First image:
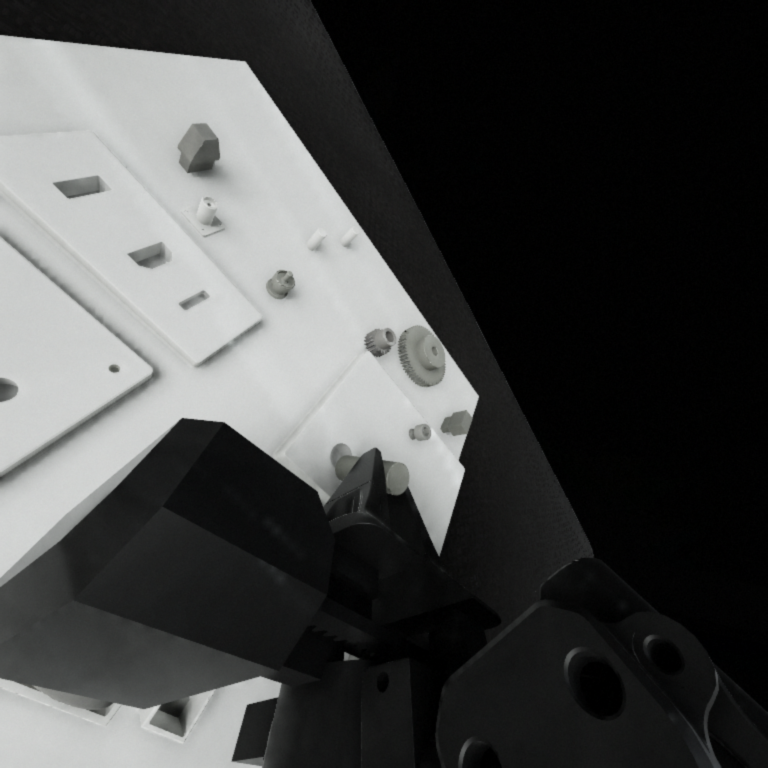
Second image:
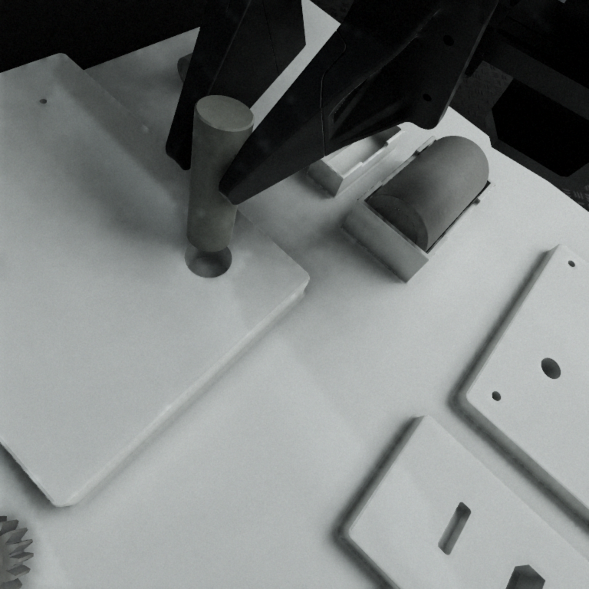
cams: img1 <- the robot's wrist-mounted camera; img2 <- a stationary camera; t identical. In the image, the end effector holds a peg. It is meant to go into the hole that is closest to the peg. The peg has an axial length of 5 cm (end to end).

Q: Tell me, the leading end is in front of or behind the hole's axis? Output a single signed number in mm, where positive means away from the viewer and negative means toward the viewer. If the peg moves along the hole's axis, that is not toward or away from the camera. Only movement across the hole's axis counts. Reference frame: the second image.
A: 7.5

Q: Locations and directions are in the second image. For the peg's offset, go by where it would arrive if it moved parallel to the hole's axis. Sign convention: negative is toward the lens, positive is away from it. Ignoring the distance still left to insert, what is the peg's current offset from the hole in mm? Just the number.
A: 7.5

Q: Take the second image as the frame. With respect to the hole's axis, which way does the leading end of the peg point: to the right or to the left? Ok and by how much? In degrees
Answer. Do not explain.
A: left, 3 degrees

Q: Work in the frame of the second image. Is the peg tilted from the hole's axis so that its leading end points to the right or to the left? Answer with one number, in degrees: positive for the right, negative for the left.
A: -3

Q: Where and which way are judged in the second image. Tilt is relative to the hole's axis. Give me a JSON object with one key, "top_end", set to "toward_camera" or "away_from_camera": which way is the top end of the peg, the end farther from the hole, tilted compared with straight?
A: {"top_end": "away_from_camera"}
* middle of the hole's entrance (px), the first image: (341, 456)
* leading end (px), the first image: (345, 468)
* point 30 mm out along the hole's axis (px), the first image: (371, 452)
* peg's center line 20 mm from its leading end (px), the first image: (364, 471)
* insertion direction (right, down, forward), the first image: [-0.67, 0.25, 0.70]
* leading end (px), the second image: (209, 235)
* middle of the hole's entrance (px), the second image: (208, 257)
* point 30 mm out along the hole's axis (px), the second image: (211, 205)
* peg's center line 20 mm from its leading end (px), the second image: (214, 194)
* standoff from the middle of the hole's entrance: 2.9 mm
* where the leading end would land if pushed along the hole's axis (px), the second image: (208, 240)
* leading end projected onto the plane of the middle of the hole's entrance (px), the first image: (343, 468)
